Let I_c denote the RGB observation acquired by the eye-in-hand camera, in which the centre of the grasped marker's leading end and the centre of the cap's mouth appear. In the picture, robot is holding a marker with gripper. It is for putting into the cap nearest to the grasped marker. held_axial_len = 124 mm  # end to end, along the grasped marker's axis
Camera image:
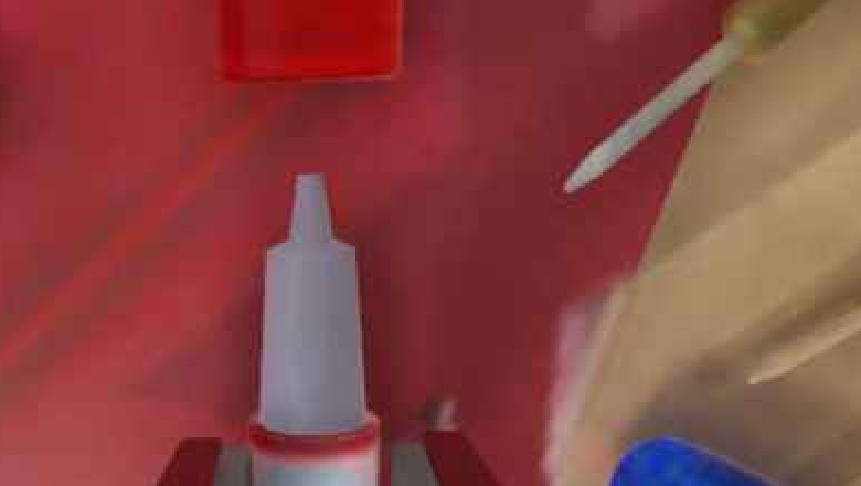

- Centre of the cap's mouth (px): (309, 81)
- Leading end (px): (310, 174)
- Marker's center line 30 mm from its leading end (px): (310, 468)
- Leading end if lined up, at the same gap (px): (311, 177)
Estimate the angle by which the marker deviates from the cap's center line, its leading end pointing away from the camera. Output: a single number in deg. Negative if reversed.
5
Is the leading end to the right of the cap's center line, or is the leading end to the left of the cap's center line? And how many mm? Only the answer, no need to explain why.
0 mm
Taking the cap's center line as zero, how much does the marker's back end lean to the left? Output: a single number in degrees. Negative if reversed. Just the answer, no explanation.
1
